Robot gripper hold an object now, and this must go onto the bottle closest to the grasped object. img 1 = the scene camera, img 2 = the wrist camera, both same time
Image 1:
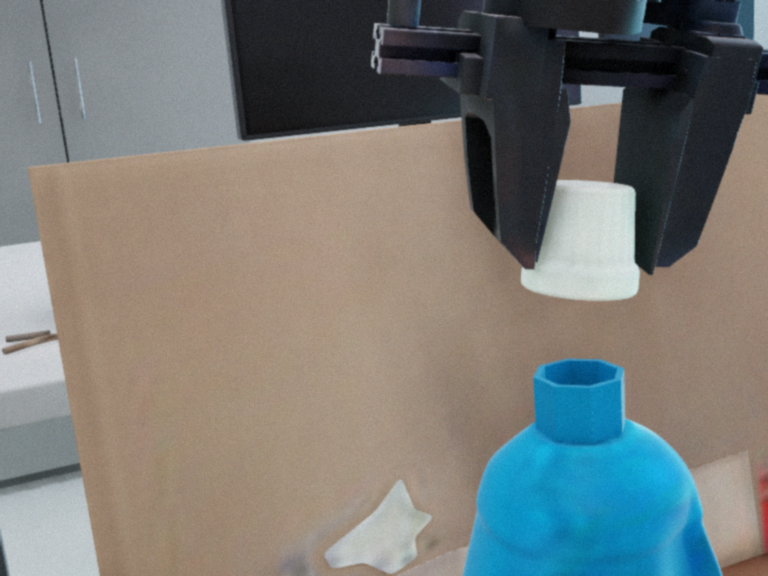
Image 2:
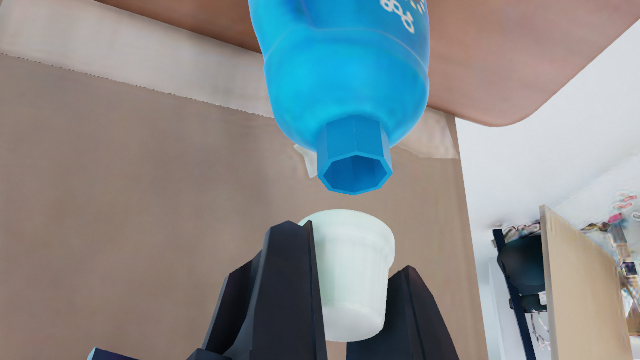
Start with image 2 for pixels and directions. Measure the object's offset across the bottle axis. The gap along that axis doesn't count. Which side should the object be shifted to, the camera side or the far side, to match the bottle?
The camera side, 1.6 mm.

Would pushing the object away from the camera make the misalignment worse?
Yes

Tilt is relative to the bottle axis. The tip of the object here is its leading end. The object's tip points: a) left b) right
b

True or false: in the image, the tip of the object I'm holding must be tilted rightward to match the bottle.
False

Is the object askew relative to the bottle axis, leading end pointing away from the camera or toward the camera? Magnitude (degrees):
away, 4.7°

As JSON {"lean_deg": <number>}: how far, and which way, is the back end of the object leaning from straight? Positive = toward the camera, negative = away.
{"lean_deg": 4.7}

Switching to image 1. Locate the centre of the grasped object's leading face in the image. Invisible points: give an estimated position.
[578, 289]

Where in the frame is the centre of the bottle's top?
[578, 372]

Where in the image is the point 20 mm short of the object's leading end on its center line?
[585, 201]

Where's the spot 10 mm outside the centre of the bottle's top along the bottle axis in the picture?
[577, 330]

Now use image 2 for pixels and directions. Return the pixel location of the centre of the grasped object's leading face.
[343, 237]

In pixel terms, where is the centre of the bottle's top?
[355, 174]

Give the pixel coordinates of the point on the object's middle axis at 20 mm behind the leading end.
[339, 310]

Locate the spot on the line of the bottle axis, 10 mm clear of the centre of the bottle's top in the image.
[357, 205]

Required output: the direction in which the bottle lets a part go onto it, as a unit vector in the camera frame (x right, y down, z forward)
[-0.03, -0.82, 0.58]

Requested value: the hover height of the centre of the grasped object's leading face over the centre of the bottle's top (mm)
18.3 mm

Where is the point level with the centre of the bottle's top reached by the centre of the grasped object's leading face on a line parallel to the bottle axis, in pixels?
[339, 179]

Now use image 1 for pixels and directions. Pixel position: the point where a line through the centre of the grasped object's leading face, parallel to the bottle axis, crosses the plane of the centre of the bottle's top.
[581, 365]
